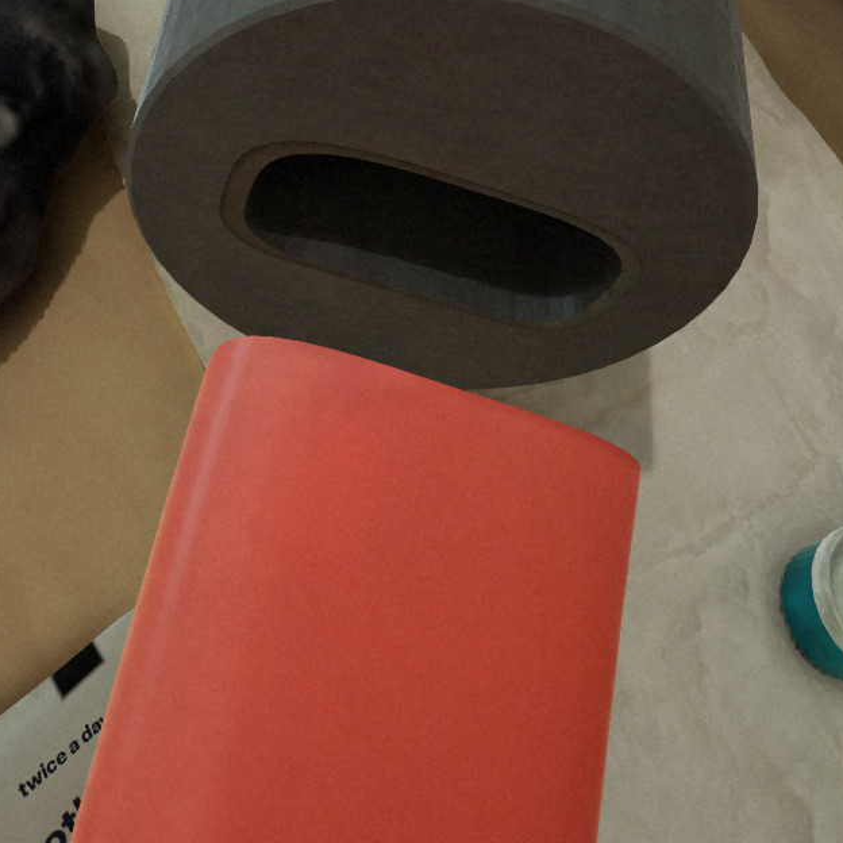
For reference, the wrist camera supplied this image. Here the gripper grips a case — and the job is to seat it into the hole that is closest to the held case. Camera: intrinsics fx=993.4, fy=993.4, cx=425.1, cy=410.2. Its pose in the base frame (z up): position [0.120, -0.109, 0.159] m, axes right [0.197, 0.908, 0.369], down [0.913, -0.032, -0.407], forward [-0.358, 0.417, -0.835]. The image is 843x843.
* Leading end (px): [427, 424]
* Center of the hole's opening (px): [437, 243]
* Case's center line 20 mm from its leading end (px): [386, 629]
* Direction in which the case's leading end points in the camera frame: [0.17, -0.87, 0.46]
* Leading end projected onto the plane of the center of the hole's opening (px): [444, 207]
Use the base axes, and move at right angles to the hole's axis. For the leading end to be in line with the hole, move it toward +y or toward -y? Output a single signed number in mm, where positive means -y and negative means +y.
-2
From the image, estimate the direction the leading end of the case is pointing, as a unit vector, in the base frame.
[-0.92, 0.38, 0.03]
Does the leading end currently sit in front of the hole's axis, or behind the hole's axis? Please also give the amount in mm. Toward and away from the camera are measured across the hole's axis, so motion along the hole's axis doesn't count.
6 mm in front
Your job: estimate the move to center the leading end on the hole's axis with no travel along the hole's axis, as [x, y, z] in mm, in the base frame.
[0.5, 1.7, -6.1]
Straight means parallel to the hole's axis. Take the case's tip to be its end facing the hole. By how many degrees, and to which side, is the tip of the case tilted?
6° to the right
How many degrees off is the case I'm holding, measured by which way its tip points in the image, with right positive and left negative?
6°
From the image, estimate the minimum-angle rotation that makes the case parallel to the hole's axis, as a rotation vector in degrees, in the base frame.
[0, -2, 6]
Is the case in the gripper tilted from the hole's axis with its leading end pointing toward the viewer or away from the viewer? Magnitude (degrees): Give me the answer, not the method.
0 deg
